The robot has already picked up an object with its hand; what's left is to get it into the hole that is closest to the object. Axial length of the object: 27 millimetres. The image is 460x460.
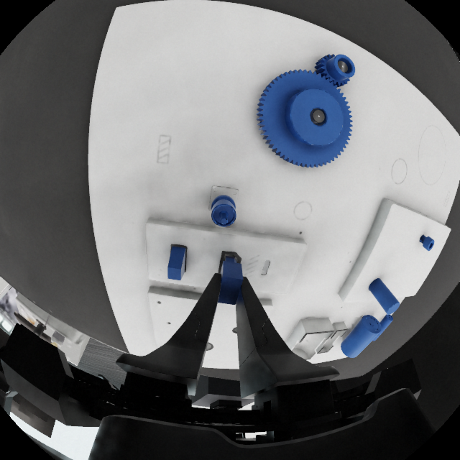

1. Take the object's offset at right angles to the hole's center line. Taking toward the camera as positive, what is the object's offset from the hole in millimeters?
1.5 mm

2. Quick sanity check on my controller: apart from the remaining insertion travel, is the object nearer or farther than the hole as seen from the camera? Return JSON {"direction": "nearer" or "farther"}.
{"direction": "nearer"}

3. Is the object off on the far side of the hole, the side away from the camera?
No

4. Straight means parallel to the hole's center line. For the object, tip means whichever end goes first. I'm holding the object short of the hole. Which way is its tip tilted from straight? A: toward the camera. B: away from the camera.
B
